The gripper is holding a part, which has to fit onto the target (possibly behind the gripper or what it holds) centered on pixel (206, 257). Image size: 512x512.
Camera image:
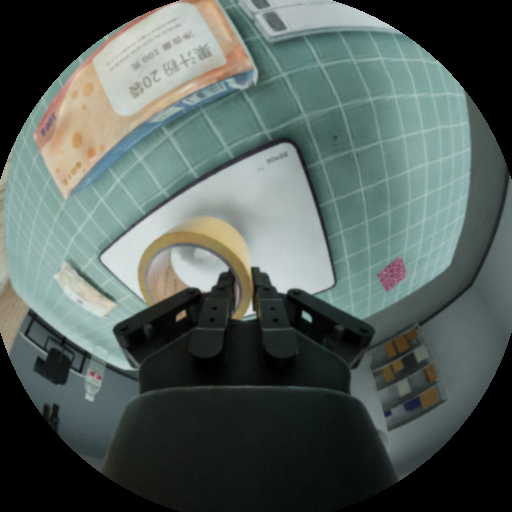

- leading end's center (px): (204, 261)
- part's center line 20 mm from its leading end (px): (200, 270)
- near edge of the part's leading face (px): (216, 217)
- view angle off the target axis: 41 deg
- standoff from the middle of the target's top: 14.4 mm
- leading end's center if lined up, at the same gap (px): (204, 265)
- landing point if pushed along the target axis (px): (206, 252)
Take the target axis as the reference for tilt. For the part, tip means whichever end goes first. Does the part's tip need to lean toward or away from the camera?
It needs to lean toward the camera.
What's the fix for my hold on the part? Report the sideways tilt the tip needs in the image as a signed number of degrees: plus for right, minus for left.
-6°
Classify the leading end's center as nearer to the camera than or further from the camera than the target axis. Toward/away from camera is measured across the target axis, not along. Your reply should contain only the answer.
nearer
